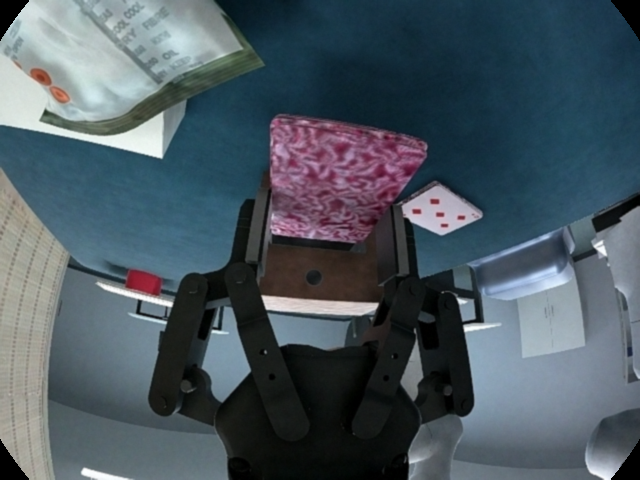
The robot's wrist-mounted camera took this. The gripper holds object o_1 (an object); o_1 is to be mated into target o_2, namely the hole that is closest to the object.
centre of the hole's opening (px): (315, 240)
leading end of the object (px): (317, 235)
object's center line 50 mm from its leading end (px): (333, 189)
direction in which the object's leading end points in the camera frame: [-0.15, 0.40, 0.90]
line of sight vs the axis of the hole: 25°
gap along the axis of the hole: 15 mm
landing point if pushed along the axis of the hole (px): (314, 244)

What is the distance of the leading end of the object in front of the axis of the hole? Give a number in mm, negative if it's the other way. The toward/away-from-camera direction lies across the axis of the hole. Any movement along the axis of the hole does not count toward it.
3

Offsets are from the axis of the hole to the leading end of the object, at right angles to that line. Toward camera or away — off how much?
3 mm toward the camera.
